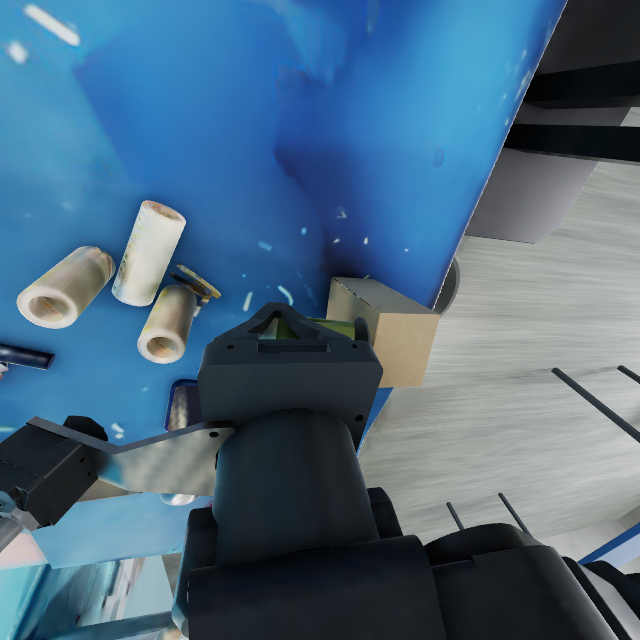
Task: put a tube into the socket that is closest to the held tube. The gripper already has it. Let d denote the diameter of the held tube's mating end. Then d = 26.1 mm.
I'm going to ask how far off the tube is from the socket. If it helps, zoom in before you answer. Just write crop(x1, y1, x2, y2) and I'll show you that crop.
crop(230, 280, 380, 430)
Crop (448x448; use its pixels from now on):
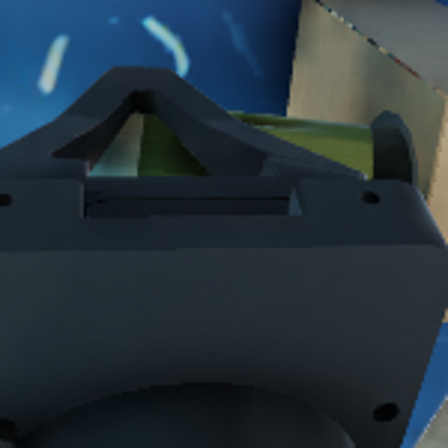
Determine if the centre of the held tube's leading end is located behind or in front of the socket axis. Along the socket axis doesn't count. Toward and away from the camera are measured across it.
behind
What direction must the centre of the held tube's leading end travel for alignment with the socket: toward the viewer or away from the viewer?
toward
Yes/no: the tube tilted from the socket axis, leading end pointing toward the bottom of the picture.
yes
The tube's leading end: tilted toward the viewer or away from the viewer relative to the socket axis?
toward
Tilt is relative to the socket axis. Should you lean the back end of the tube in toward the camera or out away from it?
toward
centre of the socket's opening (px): (386, 182)
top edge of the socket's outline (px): (386, 120)
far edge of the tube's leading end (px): (352, 182)
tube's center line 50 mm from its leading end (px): (143, 159)
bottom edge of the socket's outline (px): (387, 245)
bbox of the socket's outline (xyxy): [363, 122, 413, 244]
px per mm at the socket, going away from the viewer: 1.8
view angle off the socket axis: 66°
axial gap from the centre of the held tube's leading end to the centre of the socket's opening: 3.1 mm
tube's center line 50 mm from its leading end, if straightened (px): (144, 181)
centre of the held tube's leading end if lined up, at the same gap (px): (373, 182)
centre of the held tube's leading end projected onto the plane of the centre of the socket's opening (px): (374, 181)
